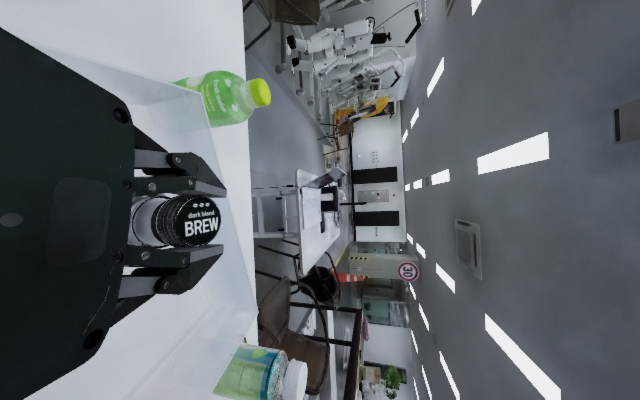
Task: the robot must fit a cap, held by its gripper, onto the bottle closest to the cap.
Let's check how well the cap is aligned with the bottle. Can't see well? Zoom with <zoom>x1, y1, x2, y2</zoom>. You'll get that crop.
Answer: <zoom>110, 140, 220, 250</zoom>
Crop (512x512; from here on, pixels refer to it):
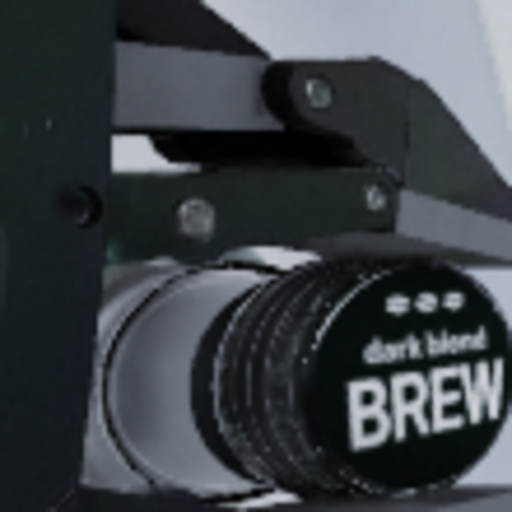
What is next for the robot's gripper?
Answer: Swing the cap's back end 3° further from the camera, pivoting on its leading end. Move the cap 2.2 mm nearer to the camera. Then slide it straight on.
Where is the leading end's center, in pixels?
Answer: (341, 376)
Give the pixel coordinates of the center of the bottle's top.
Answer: (306, 379)
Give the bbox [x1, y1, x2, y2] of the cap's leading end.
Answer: [207, 257, 445, 498]
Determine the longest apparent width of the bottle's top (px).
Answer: 221 px
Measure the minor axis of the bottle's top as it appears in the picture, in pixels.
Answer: 203 px
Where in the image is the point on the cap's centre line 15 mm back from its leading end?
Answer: (412, 375)
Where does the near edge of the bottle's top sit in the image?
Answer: (188, 382)
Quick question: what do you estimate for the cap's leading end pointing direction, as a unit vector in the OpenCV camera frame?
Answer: [-0.95, 0.04, 0.31]
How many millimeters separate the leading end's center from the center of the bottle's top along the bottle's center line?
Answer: 4.3 mm
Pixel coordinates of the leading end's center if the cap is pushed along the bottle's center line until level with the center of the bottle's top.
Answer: (320, 376)
